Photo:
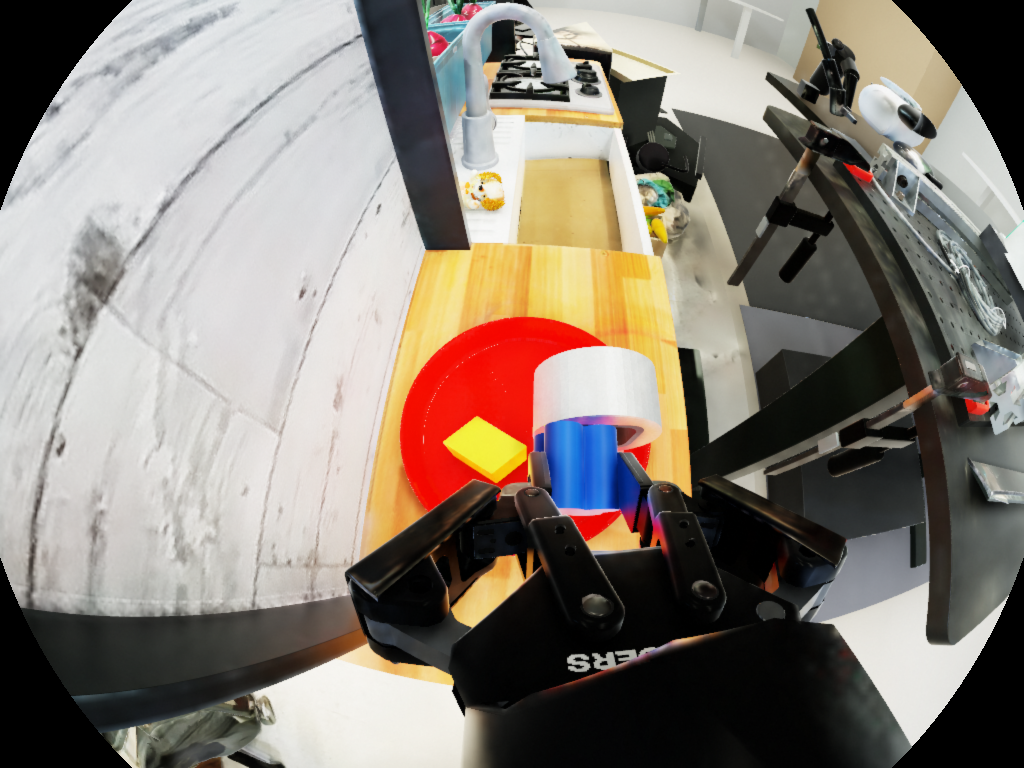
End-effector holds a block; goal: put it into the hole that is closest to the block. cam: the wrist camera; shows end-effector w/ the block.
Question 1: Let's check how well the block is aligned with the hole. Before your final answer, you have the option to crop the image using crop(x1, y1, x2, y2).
crop(420, 330, 690, 600)
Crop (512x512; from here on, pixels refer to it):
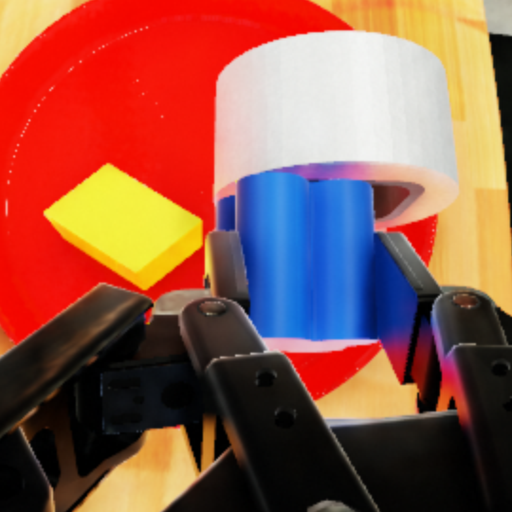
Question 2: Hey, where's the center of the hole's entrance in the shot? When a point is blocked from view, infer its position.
[336, 204]
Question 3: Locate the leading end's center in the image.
[292, 196]
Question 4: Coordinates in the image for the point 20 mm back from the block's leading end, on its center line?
[293, 271]
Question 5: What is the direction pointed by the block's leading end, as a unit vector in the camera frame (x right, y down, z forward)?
[0.04, -0.91, 0.42]
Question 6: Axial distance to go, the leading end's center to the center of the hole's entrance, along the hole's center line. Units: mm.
5 mm
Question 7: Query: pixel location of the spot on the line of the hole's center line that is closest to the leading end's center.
[337, 220]
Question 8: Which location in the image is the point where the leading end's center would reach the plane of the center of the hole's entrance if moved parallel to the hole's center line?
[292, 179]
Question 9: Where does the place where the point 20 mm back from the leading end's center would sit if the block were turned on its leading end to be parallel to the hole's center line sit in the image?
[292, 271]
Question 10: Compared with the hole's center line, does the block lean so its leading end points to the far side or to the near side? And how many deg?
0 degrees
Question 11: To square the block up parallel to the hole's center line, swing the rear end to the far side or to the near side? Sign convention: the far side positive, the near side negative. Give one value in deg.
0
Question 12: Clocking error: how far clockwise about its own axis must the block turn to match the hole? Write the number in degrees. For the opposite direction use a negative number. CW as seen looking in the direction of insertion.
-13
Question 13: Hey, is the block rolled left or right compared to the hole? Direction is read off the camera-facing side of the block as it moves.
right
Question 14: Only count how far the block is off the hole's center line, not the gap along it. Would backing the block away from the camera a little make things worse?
No
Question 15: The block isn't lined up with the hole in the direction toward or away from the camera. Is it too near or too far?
Too near
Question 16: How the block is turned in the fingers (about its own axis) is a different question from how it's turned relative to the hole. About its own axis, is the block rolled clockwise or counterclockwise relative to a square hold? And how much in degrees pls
13 degrees clockwise
